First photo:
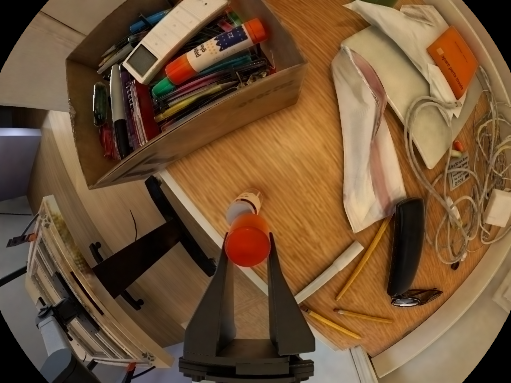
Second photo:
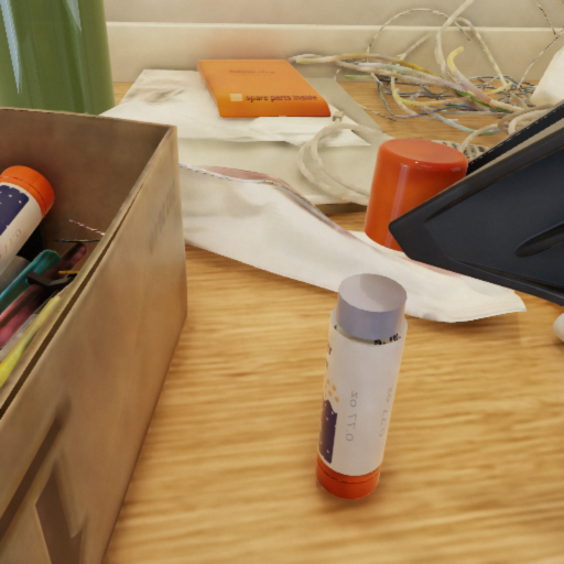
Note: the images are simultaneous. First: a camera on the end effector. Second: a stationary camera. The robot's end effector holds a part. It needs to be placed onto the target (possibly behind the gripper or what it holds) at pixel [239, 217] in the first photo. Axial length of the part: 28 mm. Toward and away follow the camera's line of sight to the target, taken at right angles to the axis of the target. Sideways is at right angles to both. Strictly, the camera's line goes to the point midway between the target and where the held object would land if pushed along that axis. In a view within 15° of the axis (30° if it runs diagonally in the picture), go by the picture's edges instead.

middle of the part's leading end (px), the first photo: (249, 231)
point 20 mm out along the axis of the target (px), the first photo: (234, 225)
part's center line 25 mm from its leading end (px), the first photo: (248, 247)
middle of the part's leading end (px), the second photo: (406, 235)
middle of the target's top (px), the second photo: (372, 291)
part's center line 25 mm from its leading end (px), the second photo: (422, 158)
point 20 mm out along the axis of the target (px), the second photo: (381, 237)
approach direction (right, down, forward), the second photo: [-0.05, 0.83, 0.55]
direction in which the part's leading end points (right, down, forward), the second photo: [-0.10, 0.87, 0.48]
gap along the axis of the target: 17.6 mm
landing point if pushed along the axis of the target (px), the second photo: (397, 282)
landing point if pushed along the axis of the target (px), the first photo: (252, 223)
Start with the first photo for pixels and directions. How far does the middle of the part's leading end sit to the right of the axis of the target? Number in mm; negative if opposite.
+10.9
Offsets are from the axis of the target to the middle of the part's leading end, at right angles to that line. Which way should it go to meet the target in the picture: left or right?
Left
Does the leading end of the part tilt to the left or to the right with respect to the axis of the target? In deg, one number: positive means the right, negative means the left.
-5.3
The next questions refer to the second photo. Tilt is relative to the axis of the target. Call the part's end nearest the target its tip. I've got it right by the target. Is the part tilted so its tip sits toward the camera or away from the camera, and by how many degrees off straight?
Tip toward the camera, 5.2°
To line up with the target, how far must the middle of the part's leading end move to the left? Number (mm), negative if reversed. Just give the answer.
+7.4
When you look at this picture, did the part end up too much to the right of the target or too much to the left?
right
